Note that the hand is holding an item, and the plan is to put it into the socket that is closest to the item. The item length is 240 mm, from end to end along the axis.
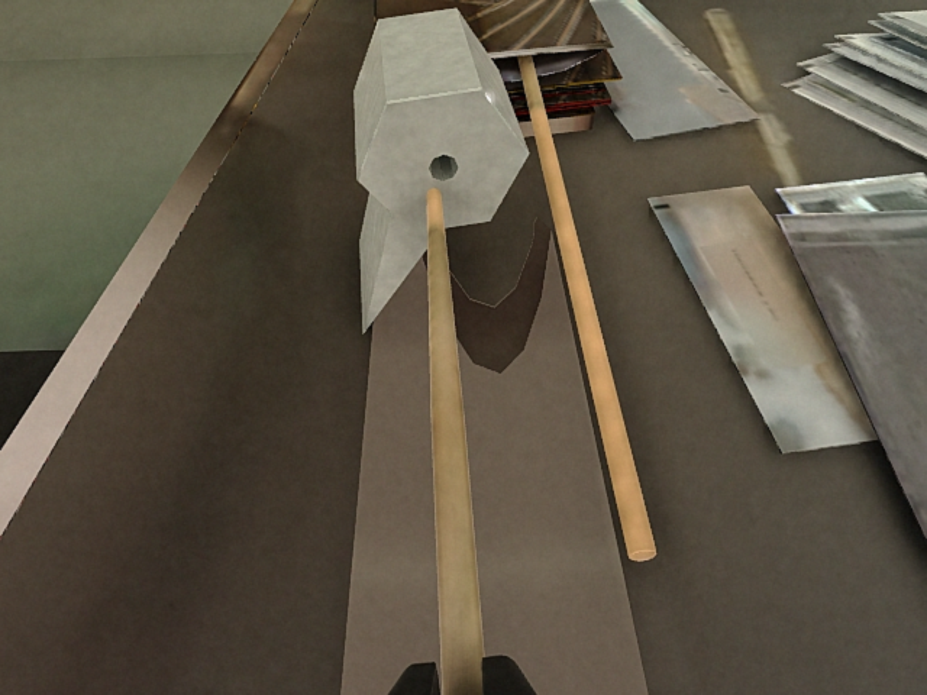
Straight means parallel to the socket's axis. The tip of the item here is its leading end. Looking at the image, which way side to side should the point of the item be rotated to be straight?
Left
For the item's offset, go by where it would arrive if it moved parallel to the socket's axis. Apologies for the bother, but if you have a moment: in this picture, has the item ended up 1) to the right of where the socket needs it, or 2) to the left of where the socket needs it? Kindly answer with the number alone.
2
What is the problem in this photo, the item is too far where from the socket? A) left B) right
A
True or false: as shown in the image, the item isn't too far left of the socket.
False
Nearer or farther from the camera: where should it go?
nearer
